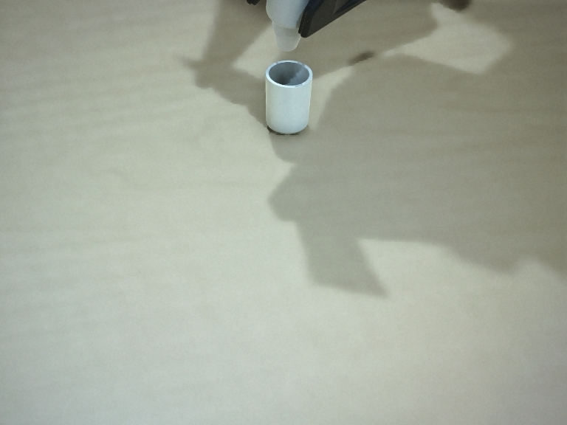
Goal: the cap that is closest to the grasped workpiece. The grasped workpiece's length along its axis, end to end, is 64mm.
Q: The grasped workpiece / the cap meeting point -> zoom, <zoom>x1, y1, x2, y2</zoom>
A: <zoom>210, 0, 380, 170</zoom>
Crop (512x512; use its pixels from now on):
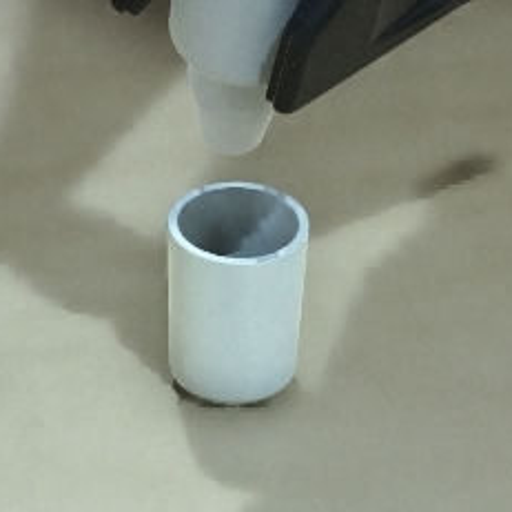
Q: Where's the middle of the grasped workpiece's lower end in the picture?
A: (229, 134)
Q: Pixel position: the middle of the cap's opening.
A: (238, 222)
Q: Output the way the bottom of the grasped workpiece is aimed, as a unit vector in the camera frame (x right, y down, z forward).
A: [-0.09, 0.61, 0.78]
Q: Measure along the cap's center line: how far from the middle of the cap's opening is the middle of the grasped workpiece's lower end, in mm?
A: 12.7 mm
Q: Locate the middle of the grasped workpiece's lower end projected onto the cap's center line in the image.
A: (241, 122)
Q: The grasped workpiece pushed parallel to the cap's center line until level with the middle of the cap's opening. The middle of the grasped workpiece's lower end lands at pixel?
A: (226, 234)
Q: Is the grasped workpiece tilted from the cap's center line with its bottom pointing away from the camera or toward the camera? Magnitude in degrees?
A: Away, 13°
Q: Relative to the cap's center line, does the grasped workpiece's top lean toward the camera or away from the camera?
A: Toward
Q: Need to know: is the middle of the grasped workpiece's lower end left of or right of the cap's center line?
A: Left
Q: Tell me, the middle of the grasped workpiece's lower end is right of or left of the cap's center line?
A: Left
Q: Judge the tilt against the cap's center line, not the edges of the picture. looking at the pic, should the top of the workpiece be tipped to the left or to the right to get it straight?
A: left
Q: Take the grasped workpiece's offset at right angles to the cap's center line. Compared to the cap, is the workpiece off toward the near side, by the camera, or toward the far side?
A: Toward the near side, 2.3 mm.
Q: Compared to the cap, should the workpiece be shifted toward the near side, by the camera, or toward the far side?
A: Toward the far side, 2.3 mm.
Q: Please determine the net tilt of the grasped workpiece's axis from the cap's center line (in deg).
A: 14°
